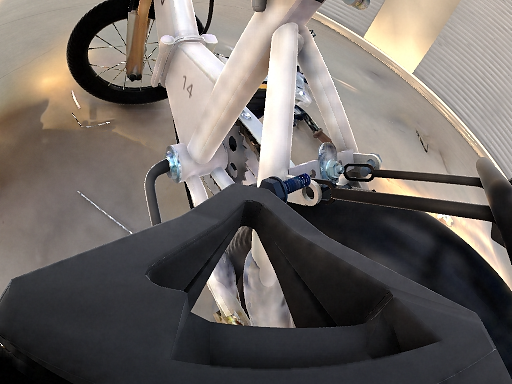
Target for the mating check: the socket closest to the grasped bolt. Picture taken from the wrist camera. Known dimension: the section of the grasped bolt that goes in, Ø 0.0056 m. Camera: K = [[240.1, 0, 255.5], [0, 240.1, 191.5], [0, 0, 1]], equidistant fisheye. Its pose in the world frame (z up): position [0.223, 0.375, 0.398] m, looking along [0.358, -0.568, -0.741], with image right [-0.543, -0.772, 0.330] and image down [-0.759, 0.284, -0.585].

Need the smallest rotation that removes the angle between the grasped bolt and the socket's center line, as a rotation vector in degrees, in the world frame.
[1, 0, 0]

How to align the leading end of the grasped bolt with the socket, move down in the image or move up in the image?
down

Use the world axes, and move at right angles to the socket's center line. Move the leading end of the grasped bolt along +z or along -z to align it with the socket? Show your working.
Move down in the image ≈ 6.1 mm, along [-0.93, 0.01, -0.37]
Move farther from the camera ≈ 6.7 mm, along [0.37, 0.02, -0.93]
z: 6.1 × -0.37 + 6.7 × -0.93 = -8.5 mm
Answer: -z

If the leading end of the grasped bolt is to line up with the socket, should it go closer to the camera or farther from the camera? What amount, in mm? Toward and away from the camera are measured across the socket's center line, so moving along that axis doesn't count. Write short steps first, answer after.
Leading end at (305, 179), socket at (308, 193)
Gap along the axis ≈ 5.3 mm
Pushed straight in, it lands at (313, 176)
Its miss has a component of 11.1 px closer to the camera
Scale that way ≈ 1.65 px/mm
Offset = 11.1 / 1.65 = 6.7 mm
Answer: 6.7 mm farther

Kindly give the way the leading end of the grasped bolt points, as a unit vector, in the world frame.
[0.00, -1.00, 0.00]

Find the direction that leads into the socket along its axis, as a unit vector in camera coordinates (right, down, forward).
[0.77, -0.27, 0.58]

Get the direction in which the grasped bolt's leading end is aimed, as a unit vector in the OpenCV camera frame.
[0.77, -0.28, 0.57]
